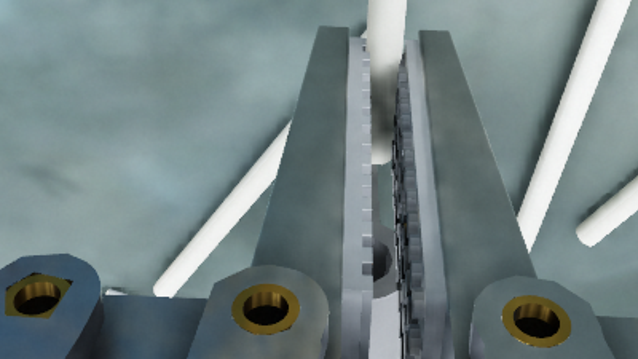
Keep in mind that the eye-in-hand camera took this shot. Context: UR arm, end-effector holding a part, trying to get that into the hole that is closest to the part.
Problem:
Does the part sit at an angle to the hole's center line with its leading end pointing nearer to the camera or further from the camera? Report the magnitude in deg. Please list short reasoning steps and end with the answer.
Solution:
If it were straight, the part would be seen about 42° from end-on
It's seen about 47° from end-on
Its tail end leans 47 - 42 = 5° further from the camera, so its leading end points nearer to the camera
So: 5° nearer
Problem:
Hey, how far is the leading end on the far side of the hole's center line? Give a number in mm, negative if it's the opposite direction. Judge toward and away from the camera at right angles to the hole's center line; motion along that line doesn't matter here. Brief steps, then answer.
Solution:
Leading end at [376, 153], hole at [366, 259]
Gap along the axis ≈ 33.0 mm
Pushed straight in, it lands at [366, 274]
Its miss has a component of 14.8 px nearer to the camera
Scale that way ≈ 4.62 px/mm
Offset = 14.8 / 4.62 = 3.2 mm
So: -3.2
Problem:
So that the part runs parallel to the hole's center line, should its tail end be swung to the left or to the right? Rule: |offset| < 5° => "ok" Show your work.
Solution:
Leading end at [376, 153]
20 mm back along its center line: [384, 53]
If it were straight, that would be at [384, 60]
The difference has a component of 1.3 px to the left
At about 6.87 px/mm, that's 1.3 / 6.87 = 0.2 mm
Its tail end leans asin(0.2 / 20) = 1° that way, so its leading end points to the right
So: ok
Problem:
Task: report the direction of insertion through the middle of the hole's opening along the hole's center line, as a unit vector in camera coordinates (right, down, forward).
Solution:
[-0.02, 0.76, 0.65]
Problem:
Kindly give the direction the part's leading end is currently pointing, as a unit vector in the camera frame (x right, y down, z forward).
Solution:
[-0.02, 0.82, 0.58]
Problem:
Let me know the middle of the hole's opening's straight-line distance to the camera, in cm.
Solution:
17.6 cm
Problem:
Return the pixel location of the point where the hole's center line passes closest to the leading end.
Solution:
[375, 137]
